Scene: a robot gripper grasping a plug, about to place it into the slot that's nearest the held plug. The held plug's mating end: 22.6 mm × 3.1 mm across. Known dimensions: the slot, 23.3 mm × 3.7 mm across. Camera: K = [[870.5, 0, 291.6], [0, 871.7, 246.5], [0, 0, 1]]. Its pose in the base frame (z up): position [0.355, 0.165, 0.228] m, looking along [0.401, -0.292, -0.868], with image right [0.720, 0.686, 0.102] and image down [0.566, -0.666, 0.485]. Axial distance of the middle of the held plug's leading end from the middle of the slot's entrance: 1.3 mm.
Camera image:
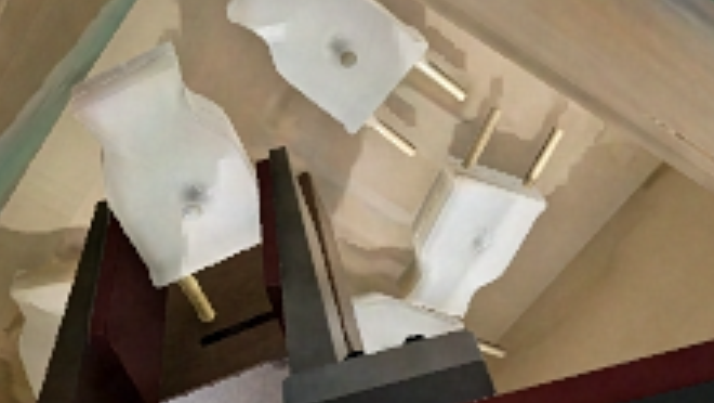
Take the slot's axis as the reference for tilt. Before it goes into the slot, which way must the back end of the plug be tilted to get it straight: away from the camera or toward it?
The back end must be tilted 9° away from the camera.
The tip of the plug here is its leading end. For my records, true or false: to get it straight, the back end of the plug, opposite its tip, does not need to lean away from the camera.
False
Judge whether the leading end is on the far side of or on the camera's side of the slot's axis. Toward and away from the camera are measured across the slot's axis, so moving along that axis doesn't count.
far side
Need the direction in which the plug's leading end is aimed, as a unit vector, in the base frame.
[0.90, -0.41, -0.17]
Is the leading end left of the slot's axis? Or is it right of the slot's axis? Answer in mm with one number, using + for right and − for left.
2.5
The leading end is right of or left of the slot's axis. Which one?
right
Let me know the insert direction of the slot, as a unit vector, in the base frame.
[0.91, -0.41, 0.00]
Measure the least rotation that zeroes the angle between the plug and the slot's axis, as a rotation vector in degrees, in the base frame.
[-4, -9, 0]
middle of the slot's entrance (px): (248, 324)
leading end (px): (248, 299)
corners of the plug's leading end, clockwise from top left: (201, 315), (293, 274), (296, 283), (203, 324)
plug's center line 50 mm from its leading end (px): (145, 121)
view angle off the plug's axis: 50 degrees
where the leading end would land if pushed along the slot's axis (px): (250, 304)
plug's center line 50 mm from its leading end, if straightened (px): (145, 102)
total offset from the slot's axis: 7.3 mm
